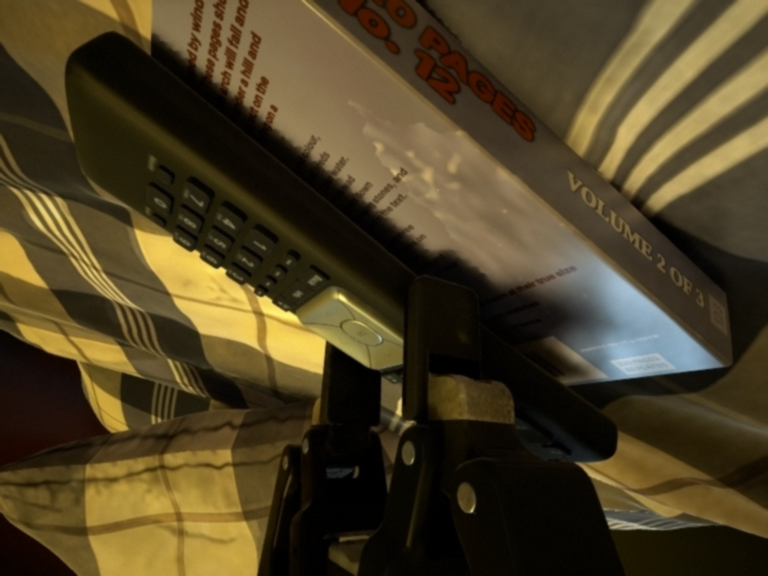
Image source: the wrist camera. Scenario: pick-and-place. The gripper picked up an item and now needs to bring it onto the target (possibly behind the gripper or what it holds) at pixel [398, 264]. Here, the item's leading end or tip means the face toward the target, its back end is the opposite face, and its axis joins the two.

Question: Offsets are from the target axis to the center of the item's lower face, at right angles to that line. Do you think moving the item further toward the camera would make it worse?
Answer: No
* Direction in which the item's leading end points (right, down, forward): [0.38, -0.77, 0.52]
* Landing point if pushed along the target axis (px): [389, 273]

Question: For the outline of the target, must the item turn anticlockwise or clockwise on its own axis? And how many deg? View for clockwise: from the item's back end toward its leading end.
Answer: 2 degrees anticlockwise
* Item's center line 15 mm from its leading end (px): [367, 320]
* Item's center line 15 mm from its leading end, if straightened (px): [368, 321]

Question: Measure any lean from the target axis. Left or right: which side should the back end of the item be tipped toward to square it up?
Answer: Right

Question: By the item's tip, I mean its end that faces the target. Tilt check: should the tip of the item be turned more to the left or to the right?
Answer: left
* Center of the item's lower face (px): [384, 284]

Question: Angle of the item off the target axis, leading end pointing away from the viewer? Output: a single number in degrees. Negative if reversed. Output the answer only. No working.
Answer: +1
